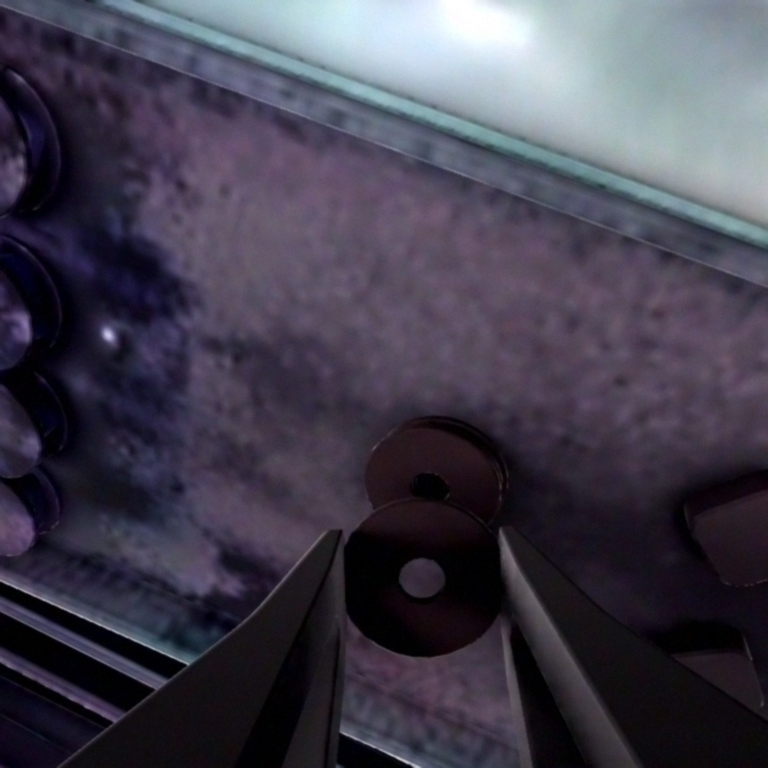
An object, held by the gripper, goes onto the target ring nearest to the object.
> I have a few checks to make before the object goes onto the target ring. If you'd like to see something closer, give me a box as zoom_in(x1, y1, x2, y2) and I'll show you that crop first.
zoom_in(270, 350, 620, 700)
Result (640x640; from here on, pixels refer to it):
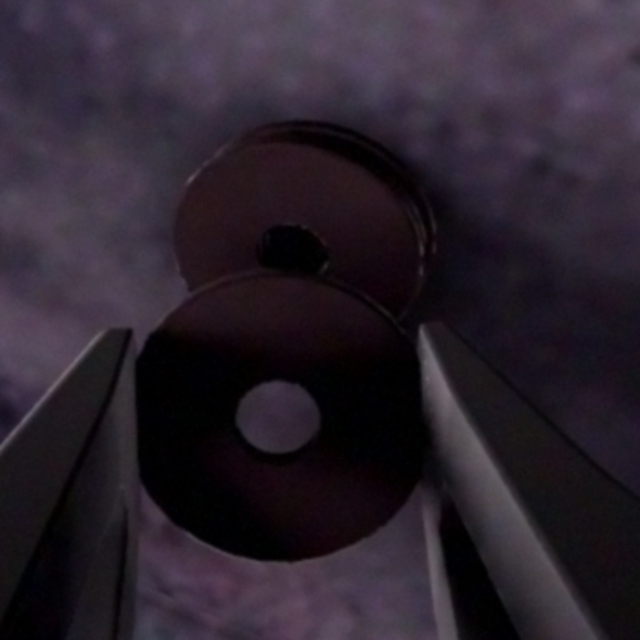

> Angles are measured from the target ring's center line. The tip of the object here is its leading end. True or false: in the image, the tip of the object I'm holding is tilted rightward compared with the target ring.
False

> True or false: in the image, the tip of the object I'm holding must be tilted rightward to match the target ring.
True

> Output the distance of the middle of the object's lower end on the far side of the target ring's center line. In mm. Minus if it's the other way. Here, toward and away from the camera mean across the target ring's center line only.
0.4

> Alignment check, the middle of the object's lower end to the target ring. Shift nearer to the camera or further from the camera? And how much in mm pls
nearer, 0.4 mm

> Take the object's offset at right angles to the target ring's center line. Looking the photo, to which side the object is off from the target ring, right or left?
Right

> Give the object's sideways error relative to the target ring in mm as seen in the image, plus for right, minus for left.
+3.1 mm

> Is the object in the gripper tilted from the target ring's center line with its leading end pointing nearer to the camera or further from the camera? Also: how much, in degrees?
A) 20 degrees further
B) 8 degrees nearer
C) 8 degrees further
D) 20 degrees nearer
A

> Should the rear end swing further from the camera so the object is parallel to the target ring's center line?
yes

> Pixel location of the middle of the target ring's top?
(292, 255)

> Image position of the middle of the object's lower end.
(277, 412)

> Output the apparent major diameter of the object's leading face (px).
304 px

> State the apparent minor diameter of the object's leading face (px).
285 px

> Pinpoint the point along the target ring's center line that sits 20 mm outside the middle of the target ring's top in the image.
(257, 370)

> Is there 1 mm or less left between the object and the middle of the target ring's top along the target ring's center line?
no

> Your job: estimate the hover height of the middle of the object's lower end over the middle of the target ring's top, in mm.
24.4 mm

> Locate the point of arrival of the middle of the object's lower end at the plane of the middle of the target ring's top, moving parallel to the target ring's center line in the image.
(317, 266)
